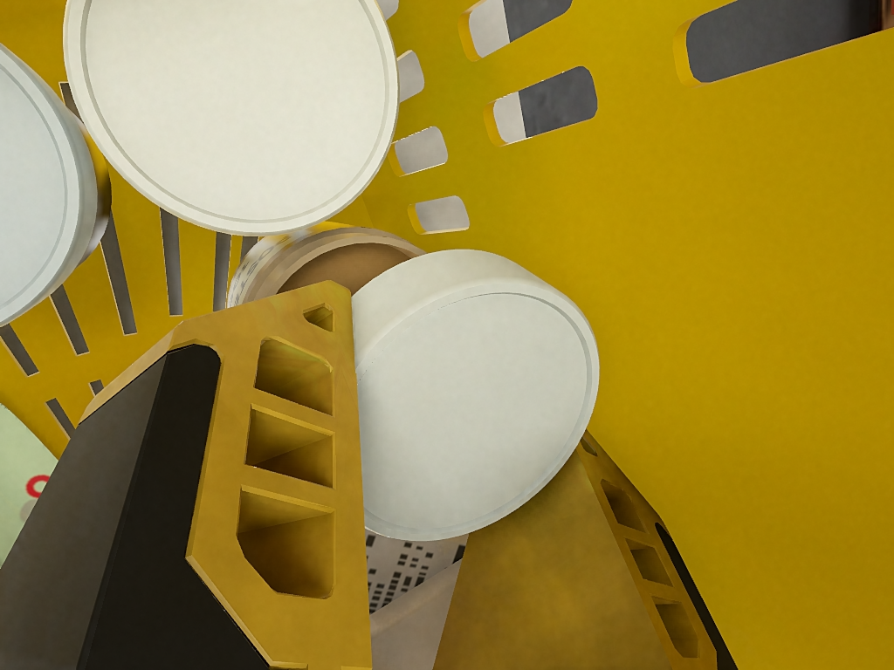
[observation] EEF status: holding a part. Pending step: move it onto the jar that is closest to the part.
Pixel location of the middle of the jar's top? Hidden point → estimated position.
(369, 351)
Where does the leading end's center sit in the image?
(441, 381)
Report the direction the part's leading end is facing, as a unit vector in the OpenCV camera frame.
[-0.42, -0.43, 0.80]
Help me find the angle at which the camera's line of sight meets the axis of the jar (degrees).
21°
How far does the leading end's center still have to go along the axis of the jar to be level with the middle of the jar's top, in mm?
14.7 mm
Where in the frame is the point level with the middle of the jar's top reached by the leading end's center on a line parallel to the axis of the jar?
(415, 362)
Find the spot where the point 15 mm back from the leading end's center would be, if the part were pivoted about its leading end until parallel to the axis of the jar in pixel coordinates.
(474, 405)
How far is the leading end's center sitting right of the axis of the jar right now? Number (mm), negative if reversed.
10.1
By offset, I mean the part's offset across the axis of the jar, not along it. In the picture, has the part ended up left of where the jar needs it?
No
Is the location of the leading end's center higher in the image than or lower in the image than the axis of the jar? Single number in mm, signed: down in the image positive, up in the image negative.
3.5
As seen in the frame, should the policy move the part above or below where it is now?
Above
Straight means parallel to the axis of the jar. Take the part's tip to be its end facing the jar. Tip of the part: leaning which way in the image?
Left
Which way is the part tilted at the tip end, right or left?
Left
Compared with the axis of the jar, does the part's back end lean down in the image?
Yes
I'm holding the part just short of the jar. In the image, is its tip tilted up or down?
Up
